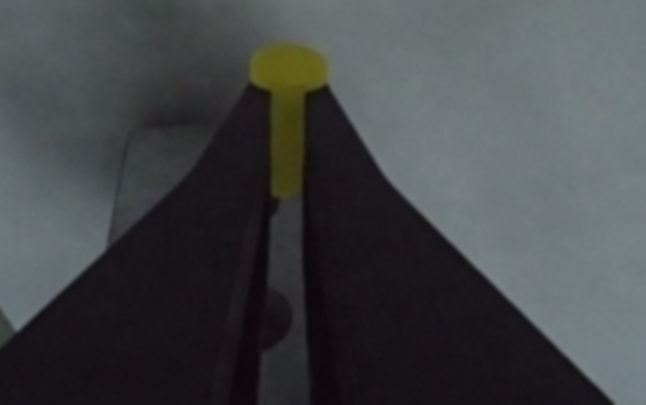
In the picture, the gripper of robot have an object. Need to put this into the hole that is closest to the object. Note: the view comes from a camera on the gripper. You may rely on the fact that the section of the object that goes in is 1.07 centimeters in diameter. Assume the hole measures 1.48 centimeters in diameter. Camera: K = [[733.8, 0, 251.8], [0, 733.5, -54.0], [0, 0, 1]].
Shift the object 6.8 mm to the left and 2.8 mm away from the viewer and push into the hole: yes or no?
No. Swing the object's back end 6 deg to the left and 3 deg away from the viewer, pivoting on its leading end. Then make that move, and guide it straight in.
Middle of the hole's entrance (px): [251, 316]
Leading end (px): [280, 189]
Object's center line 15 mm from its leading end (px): [285, 112]
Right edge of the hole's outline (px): [293, 312]
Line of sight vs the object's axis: 49 deg
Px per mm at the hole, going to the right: 5.6
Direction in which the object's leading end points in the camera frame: [-0.04, 0.92, 0.39]
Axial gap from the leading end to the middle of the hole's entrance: 29.2 mm
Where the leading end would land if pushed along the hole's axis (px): [291, 326]
